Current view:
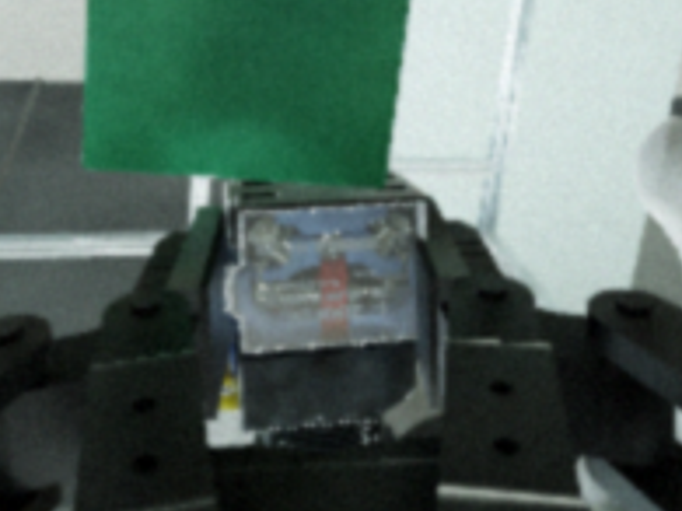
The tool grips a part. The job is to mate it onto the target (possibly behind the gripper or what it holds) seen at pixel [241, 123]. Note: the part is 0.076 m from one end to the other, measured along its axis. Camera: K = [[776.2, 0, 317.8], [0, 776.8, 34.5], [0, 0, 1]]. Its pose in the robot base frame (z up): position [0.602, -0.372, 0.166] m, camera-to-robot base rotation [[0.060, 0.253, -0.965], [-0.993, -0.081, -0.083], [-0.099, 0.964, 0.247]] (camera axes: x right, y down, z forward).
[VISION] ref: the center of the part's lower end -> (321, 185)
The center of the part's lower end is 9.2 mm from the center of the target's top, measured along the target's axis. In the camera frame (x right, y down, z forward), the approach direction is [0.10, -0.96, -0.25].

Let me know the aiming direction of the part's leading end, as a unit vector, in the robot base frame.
[-0.24, 0.11, -0.96]
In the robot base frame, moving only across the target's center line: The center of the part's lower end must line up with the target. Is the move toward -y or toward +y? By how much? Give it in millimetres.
+y, 16 mm
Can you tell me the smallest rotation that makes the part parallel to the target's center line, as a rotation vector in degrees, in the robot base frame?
[-6, -14, 0]
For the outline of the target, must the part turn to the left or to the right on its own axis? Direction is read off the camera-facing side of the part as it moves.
left
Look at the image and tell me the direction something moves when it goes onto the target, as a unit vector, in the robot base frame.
[0.00, 0.00, -1.00]
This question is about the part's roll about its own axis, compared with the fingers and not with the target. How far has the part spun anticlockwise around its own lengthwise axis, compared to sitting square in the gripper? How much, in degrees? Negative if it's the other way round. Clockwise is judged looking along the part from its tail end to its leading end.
-7
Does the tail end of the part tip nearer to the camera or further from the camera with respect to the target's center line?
nearer
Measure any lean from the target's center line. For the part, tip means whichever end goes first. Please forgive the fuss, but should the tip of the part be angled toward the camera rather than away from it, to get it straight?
Yes
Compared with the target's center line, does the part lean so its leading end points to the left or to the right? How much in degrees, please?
left, 7°
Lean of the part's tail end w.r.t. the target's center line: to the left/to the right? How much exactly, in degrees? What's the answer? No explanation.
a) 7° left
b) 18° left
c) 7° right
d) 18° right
c
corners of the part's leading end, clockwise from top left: (224, 177), (397, 168), (435, 195), (228, 207)
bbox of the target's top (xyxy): [79, 73, 387, 191]
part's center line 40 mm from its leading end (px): (327, 402)
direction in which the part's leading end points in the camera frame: [-0.02, -1.00, -0.01]
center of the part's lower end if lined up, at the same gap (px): (237, 169)
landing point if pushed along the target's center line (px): (327, 138)
